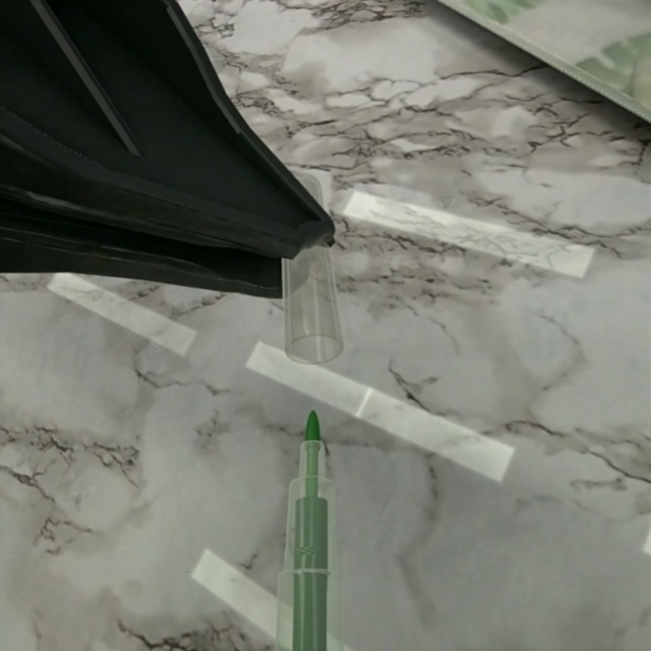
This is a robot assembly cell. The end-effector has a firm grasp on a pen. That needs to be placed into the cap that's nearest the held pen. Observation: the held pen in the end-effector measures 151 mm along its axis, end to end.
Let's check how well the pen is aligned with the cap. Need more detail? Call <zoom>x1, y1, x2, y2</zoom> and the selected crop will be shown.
<zoom>160, 310, 410, 560</zoom>
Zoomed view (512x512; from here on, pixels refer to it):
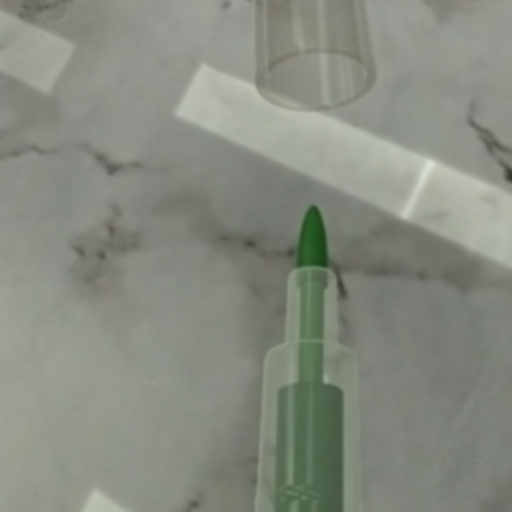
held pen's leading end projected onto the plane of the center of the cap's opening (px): [306, 122]
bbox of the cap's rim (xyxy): [266, 53, 366, 106]
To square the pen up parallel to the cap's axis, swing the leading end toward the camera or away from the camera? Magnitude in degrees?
1° away
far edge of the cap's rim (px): [318, 106]
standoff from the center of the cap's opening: 8.2 mm
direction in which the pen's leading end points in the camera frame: [0.00, -0.84, 0.54]
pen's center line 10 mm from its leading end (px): [311, 317]
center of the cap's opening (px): [316, 80]
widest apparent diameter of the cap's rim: 99 px
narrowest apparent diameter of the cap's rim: 52 px
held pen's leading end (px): [313, 204]
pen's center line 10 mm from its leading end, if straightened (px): [322, 316]
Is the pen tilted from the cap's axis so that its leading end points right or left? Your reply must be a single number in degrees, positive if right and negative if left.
5
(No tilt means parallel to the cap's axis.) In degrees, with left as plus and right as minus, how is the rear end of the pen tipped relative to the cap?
+5°
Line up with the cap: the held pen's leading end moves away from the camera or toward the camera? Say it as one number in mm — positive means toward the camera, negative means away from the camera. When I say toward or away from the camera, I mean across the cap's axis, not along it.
7.0
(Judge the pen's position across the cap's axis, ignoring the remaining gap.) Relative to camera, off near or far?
Far
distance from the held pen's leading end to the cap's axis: 7.1 mm
